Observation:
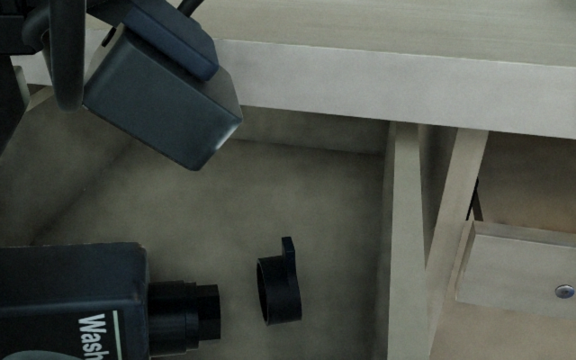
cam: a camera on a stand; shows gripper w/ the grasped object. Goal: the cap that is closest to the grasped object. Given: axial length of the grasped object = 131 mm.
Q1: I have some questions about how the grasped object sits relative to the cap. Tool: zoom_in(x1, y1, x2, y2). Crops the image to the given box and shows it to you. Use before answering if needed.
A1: zoom_in(20, 60, 320, 360)
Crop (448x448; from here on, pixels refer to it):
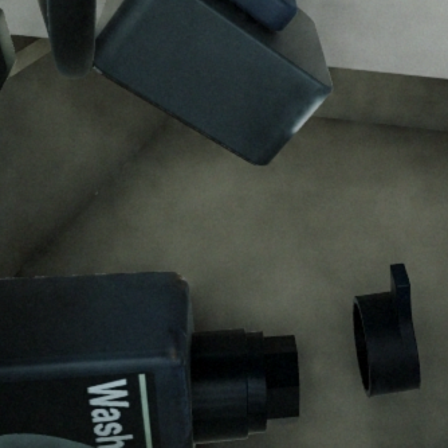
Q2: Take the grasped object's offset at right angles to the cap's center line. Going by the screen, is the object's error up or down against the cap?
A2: The error is down on the screen.
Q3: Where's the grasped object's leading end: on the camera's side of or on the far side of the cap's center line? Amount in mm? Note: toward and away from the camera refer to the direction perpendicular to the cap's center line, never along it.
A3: Can't tell exactly from this view: somewhere between 10.0 mm to the camera's side and 5.0 mm to the far side. A closer look or another angle would help.
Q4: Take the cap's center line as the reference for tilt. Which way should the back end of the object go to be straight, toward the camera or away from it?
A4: Away from the camera, by 3.3°.
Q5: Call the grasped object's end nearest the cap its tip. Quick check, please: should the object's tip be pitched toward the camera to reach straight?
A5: Yes
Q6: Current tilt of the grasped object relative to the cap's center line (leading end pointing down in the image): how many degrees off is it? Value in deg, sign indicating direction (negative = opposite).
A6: 4.4
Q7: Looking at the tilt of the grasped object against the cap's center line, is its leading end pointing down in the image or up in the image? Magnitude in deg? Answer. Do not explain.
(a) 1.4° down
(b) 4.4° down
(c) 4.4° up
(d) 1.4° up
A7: b
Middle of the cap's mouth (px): (361, 346)
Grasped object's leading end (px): (295, 378)
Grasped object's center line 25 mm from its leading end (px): (207, 386)
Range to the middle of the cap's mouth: 22.7 cm
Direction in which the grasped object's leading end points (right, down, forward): [0.97, -0.02, 0.23]
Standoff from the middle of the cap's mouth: 20.7 mm
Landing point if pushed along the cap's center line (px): (364, 367)
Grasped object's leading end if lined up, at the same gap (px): (292, 357)
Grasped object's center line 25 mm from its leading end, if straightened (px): (208, 392)
